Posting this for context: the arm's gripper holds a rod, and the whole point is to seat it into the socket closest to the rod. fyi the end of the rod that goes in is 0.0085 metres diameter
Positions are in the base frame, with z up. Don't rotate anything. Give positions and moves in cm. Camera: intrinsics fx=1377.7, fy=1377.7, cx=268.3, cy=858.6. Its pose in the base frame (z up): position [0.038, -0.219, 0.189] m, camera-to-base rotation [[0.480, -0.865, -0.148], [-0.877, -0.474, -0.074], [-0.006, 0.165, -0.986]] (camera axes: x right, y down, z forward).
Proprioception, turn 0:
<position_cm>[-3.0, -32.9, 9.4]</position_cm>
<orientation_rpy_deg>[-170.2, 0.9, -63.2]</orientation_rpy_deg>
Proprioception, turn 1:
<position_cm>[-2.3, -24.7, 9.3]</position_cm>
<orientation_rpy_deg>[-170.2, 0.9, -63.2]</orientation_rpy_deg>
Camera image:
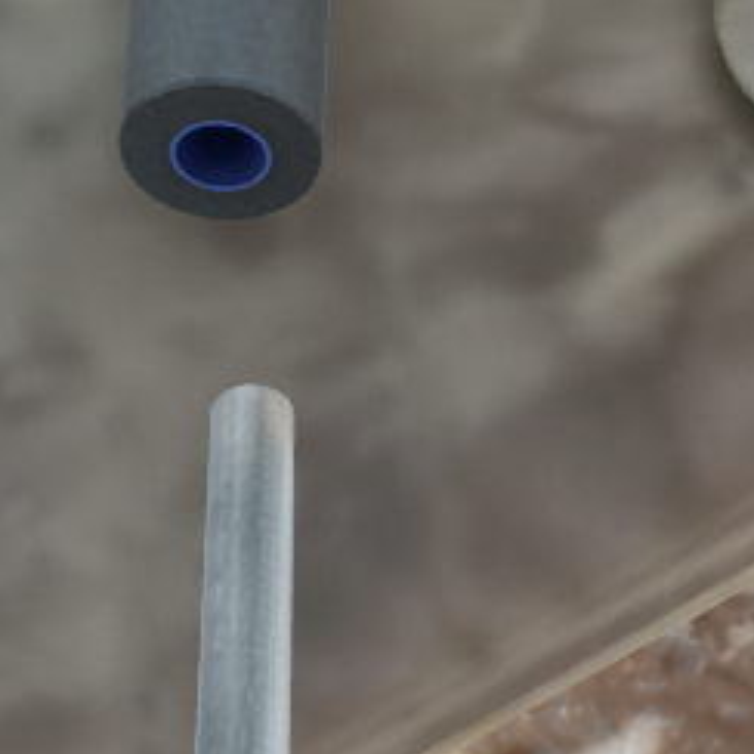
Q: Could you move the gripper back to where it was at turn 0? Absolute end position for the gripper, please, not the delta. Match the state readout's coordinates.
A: [-3.0, -32.9, 9.4]
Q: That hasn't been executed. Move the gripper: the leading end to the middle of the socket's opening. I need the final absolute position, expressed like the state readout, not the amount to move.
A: [-0.1, -23.1, 8.4]
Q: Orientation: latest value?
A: [-170.2, 0.9, -63.2]
